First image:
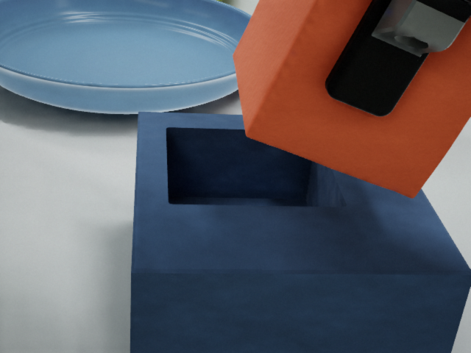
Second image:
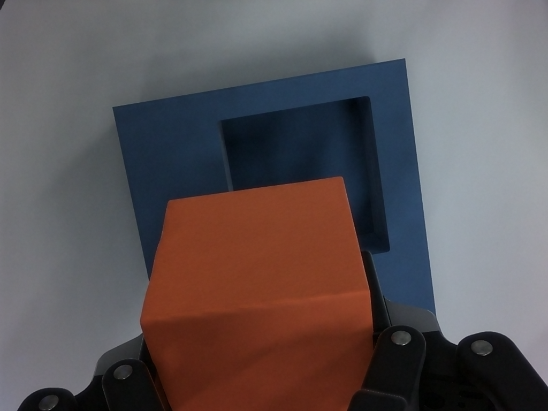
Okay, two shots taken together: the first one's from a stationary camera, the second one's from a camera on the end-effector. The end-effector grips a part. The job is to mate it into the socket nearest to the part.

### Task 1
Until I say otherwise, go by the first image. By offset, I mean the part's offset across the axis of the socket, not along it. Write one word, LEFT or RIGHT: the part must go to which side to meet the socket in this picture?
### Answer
LEFT
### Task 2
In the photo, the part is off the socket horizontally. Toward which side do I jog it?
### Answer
The left side
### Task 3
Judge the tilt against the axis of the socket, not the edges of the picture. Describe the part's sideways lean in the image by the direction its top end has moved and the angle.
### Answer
Right, 21°
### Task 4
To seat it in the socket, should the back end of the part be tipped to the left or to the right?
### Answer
left
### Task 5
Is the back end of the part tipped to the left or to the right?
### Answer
right
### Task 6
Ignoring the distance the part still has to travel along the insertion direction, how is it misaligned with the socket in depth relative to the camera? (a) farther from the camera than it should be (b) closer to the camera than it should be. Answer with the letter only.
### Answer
b
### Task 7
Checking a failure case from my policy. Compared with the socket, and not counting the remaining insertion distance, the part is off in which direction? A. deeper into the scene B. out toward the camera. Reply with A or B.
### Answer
B
